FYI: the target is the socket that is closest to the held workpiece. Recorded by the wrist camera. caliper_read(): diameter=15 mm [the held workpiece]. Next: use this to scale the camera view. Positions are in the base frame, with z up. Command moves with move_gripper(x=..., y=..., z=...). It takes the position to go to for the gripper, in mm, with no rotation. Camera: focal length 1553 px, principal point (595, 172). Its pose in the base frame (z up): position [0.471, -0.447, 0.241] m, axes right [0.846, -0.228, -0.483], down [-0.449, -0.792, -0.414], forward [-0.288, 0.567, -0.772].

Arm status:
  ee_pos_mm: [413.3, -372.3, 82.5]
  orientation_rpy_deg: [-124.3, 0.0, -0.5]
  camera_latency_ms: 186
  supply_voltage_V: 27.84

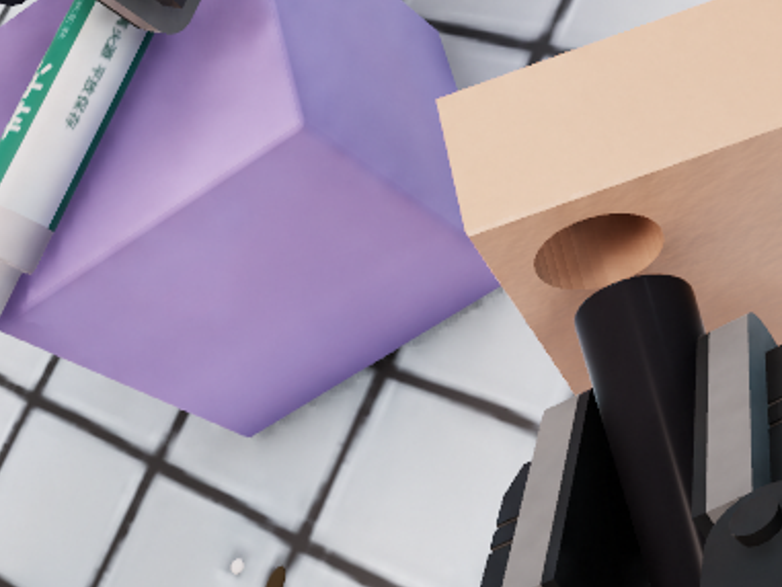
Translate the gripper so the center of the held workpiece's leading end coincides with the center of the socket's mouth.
move_gripper(x=413.2, y=-367.1, z=88.5)
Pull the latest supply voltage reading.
27.84 V
